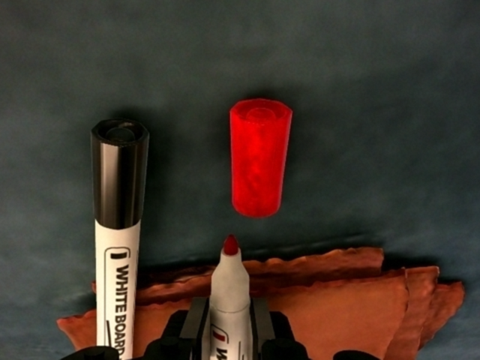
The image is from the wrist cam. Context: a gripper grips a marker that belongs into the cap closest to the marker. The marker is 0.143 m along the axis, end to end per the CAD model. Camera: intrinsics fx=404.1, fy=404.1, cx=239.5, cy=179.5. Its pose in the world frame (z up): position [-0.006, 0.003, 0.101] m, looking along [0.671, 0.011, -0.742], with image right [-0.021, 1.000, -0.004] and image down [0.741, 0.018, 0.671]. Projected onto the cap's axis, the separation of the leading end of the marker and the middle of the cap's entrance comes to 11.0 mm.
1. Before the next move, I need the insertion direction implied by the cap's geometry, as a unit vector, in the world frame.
[-0.99, 0.00, -0.16]

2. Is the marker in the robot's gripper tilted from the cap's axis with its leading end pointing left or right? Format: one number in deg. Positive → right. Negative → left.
0

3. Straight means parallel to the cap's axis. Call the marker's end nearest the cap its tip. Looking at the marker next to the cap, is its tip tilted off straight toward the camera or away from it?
Its tip is tilted off away from the camera.

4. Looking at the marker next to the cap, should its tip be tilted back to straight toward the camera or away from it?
Its tip should be tilted back toward the camera.

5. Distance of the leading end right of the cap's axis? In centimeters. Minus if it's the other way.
-0.8

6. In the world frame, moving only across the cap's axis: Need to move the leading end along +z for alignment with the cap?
No

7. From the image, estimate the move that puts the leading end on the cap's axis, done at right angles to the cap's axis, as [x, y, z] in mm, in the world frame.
[0.4, 7.6, -2.7]

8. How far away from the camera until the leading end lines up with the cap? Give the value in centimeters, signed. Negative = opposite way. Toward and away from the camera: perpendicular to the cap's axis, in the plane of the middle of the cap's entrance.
0.3

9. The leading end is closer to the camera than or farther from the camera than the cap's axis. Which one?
Closer

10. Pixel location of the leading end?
(231,235)

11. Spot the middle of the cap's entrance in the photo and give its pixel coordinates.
(256,203)

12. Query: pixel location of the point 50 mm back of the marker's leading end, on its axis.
(228,347)

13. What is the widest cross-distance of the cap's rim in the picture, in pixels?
42 px

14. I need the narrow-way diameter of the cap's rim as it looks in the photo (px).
25 px

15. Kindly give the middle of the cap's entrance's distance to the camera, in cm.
12.6 cm

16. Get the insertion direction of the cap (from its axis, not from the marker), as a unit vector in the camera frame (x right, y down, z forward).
[0.02, -0.84, -0.54]

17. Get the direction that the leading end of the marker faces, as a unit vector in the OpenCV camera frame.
[0.03, -0.90, -0.44]

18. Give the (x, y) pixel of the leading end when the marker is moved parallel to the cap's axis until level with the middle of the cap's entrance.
(231,208)

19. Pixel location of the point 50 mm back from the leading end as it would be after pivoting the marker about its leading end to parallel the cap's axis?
(230,334)
